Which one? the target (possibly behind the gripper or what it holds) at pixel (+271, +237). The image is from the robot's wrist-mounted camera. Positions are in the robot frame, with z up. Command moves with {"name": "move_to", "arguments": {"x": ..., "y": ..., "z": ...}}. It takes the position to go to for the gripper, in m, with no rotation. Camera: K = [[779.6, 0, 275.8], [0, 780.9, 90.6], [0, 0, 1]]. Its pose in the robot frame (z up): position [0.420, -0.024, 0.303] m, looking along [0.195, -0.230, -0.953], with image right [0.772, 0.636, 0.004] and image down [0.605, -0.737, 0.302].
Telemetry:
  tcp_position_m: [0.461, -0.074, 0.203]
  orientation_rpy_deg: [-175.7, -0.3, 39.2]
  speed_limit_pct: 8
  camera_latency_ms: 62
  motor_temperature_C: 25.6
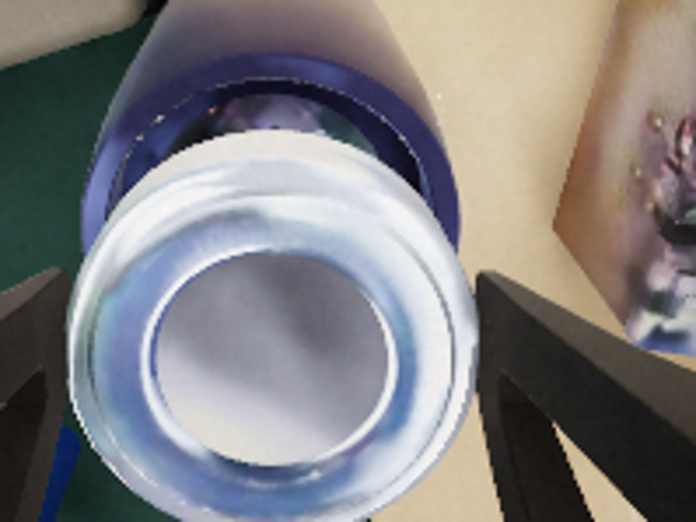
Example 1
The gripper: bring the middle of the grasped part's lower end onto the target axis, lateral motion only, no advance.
{"name": "move_to", "arguments": {"x": 0.460, "y": -0.074, "z": 0.203}}
